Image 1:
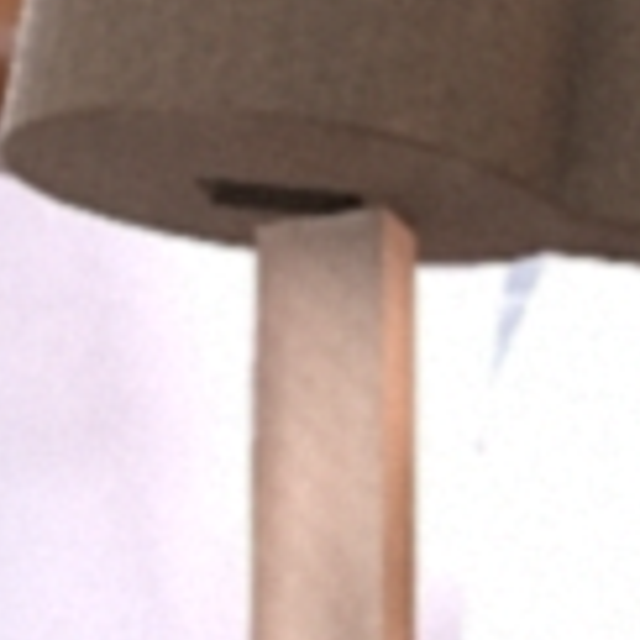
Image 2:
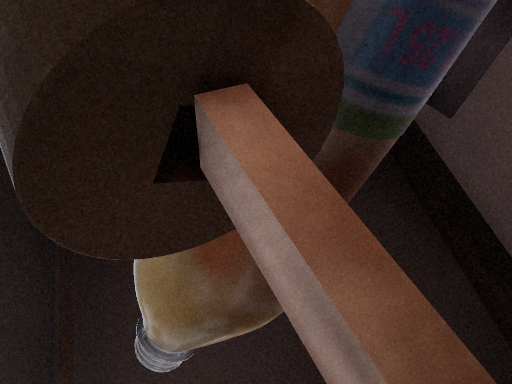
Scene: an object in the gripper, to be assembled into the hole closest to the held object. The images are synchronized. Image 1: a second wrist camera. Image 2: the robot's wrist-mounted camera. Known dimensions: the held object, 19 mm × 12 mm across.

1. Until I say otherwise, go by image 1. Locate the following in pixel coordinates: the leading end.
(336,230)

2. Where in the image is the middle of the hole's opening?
(282,199)

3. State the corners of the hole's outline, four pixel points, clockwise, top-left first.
(192,177), (359,194), (367,222), (212,205)

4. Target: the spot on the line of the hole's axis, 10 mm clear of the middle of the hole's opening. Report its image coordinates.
(272,268)

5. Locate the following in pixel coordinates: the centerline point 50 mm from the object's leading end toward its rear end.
(334,583)

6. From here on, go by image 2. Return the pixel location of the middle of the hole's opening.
(196,145)

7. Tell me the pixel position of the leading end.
(223,126)

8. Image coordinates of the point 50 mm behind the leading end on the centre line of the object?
(330,282)

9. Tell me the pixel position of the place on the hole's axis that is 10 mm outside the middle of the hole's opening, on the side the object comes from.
(214,174)

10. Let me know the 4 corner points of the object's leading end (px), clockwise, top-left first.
(193,95), (247,83), (249,155), (200,167)

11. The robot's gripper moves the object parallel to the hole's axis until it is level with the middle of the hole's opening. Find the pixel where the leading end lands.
(217,118)

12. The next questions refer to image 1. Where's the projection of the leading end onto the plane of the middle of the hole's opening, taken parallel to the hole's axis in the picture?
(339,210)

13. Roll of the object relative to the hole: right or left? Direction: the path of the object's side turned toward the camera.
Left

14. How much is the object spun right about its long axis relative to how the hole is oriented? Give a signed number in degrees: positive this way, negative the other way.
-19

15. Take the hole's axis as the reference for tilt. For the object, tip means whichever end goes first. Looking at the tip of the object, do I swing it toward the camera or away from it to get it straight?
Toward

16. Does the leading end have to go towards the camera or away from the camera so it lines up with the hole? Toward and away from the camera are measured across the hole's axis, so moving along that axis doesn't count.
Towards

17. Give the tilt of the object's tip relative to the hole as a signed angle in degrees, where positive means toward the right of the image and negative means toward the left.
-7°

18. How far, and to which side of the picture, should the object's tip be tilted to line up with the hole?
7° to the right

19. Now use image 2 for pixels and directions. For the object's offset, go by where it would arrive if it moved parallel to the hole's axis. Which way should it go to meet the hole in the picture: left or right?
Left

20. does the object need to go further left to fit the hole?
yes
